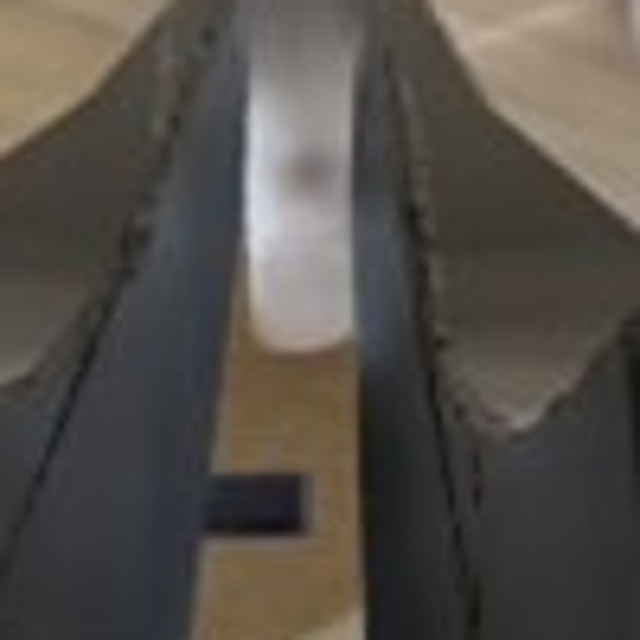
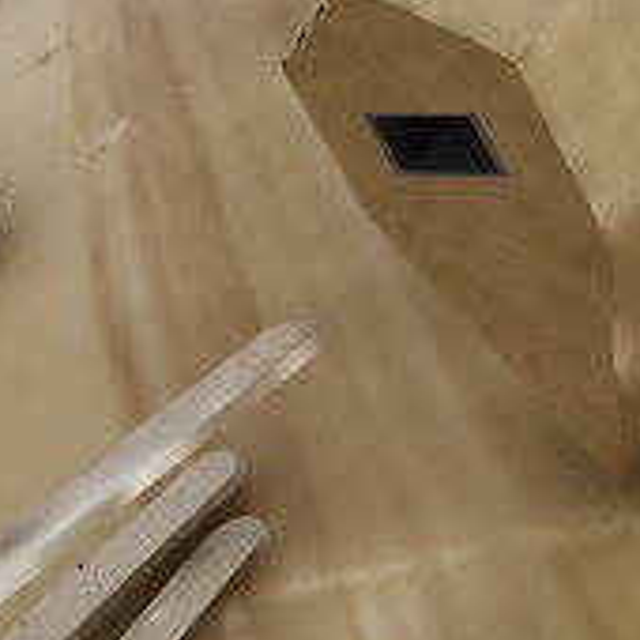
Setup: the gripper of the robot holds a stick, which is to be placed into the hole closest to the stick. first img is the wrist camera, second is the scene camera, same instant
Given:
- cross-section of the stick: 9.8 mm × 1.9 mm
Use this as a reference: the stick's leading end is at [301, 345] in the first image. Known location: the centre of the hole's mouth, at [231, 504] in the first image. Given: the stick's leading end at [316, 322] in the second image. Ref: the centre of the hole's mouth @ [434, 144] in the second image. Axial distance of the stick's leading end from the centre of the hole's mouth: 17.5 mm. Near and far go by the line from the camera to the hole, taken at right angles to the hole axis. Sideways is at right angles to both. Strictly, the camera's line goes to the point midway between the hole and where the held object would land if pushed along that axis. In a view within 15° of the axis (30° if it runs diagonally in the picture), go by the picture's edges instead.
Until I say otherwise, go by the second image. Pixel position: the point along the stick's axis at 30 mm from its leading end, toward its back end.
[82, 503]
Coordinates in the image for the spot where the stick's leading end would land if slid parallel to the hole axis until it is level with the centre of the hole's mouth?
[418, 214]
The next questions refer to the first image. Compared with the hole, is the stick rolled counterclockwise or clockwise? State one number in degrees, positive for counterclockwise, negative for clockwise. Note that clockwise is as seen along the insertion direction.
6
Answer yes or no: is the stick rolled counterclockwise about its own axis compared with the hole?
yes
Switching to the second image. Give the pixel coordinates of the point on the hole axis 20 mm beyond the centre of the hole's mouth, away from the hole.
[312, 270]
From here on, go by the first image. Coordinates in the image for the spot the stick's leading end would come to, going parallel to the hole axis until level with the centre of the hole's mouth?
[314, 427]
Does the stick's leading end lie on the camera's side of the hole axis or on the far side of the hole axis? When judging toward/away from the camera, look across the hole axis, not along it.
far side
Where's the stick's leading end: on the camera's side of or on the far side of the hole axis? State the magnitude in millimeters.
far side, 7.7 mm
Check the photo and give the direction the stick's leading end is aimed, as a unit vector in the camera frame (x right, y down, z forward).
[0.01, 0.63, 0.78]
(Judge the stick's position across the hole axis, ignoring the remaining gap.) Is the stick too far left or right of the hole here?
right
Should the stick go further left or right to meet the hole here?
left
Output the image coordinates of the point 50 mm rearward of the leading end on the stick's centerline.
[300, 86]
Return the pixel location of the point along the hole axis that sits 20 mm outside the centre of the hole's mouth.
[209, 414]
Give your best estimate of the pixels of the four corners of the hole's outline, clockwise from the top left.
[164, 477], [301, 474], [300, 533], [160, 534]
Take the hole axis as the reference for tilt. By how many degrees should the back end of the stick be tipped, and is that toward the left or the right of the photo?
3°, toward the left.
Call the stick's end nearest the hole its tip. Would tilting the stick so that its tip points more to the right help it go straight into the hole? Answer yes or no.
yes
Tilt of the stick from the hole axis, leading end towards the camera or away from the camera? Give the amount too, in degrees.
away, 8 deg
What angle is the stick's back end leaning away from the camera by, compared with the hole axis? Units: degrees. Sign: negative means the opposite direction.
-8
